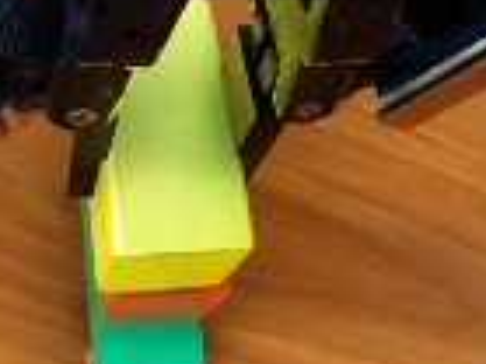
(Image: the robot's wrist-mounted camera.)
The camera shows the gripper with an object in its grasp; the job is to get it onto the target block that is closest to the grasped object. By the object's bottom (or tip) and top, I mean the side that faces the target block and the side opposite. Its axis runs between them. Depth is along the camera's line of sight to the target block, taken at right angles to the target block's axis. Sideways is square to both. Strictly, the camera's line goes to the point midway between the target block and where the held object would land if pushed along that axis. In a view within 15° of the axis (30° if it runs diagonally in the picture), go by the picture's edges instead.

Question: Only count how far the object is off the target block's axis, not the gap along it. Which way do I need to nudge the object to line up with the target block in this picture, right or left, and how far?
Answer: Right, 4.2 mm
